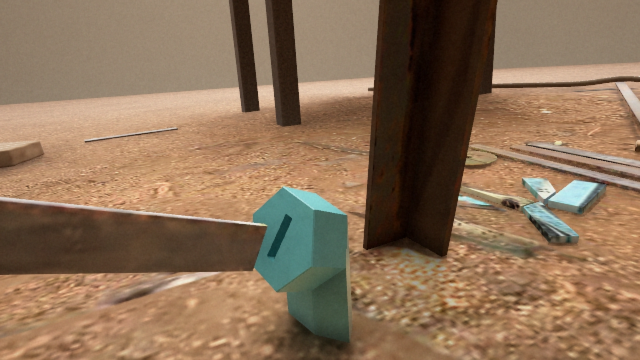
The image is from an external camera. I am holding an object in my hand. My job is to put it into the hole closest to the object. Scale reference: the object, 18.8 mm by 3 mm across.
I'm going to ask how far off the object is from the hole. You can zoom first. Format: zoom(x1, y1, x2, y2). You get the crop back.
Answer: zoom(30, 90, 300, 360)
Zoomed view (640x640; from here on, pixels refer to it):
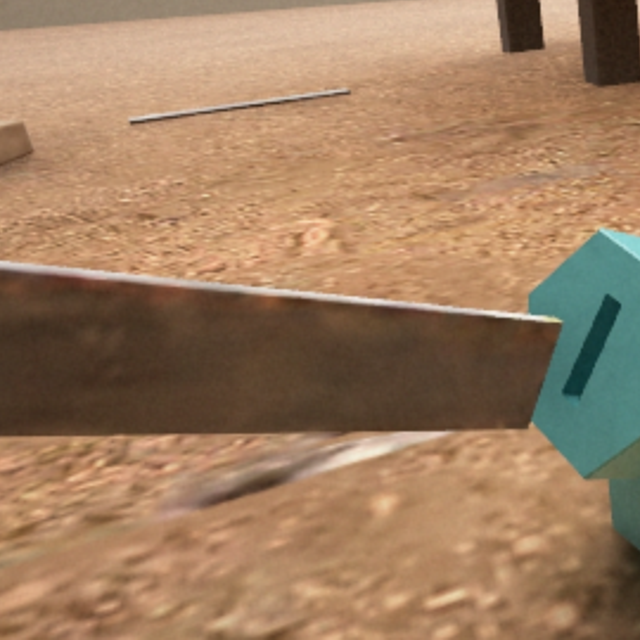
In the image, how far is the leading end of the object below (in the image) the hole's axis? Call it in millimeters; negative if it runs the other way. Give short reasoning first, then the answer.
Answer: Leading end at (541, 373), hole at (591, 350)
Gap along the axis ≈ 12.4 mm
Pushed straight in, it lands at (597, 377)
Its miss has a component of 26.0 px toward the bottom of the picture
Scale that way ≈ 5.83 px/mm
Offset = 26.0 / 5.83 = 4.5 mm
=> 4.5
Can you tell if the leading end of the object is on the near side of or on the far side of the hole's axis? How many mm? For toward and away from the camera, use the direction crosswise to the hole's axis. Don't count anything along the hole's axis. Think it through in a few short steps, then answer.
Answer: Leading end at (541, 373), hole at (591, 350)
Gap along the axis ≈ 12.4 mm
Pushed straight in, it lands at (597, 377)
Its miss has a component of 9.0 px to the near side
Scale that way ≈ 3.89 px/mm
Offset = 9.0 / 3.89 = 2.3 mm
=> 2.3 mm to the near side
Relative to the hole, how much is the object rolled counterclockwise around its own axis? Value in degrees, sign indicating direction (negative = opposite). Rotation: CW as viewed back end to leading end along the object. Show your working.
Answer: Across its leading end, its midline runs from (524, 427) to (559, 319)
Matched to the hole, that would run from (520, 423) to (563, 322)
So it's rolled about 7° counterclockwise
=> 7
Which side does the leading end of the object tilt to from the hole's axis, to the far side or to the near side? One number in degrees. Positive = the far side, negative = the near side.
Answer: 0
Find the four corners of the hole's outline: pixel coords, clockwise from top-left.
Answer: (606, 292), (622, 305), (575, 408), (560, 394)
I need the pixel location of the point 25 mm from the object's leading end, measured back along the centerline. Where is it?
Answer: (403, 367)
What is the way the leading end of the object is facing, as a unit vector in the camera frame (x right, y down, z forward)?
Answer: [0.67, 0.16, 0.72]
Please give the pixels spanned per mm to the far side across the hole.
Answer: 3.8
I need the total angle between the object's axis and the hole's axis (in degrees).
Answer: 1
